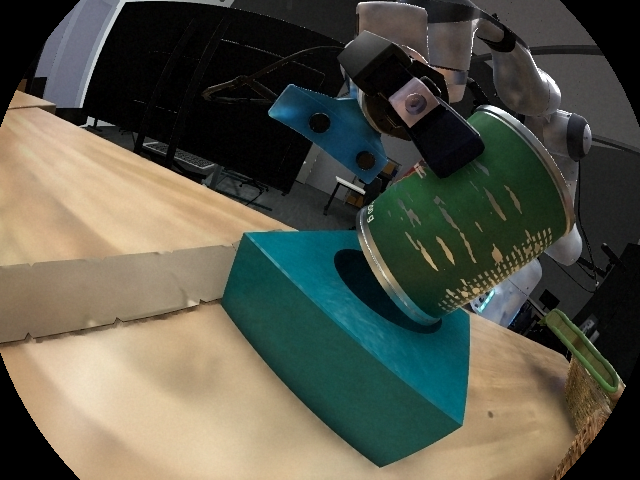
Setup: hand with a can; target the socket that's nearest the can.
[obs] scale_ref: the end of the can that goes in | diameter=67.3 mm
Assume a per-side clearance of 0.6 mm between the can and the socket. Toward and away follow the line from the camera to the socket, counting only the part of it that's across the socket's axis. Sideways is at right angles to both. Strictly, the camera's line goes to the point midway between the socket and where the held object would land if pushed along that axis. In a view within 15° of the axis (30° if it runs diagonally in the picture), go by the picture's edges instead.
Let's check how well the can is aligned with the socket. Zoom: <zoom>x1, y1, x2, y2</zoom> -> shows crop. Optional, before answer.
<zoom>250, 20, 590, 360</zoom>
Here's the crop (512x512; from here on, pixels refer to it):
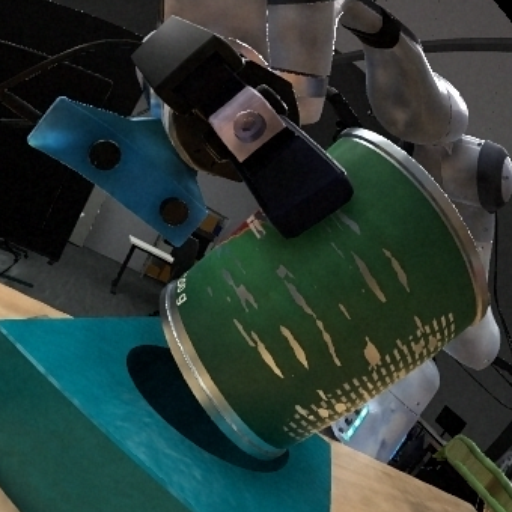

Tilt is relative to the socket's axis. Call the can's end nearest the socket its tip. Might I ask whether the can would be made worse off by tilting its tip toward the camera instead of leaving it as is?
No

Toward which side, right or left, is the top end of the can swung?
right

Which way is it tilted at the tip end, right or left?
left

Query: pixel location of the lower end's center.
(229, 366)

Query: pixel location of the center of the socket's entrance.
(212, 400)

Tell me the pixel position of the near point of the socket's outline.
(186, 438)

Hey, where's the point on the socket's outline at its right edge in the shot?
(289, 455)

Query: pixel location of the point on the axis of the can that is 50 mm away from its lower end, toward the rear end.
(353, 274)

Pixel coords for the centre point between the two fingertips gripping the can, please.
(370, 304)

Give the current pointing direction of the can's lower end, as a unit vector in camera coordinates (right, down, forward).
[-0.63, 0.56, 0.53]

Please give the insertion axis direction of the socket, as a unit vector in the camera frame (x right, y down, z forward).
[-0.44, 0.83, 0.34]

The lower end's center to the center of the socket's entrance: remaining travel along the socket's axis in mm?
14.2 mm

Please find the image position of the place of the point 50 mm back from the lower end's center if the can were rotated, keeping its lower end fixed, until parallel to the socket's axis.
(308, 234)

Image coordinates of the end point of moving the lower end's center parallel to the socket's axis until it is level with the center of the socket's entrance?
(206, 399)
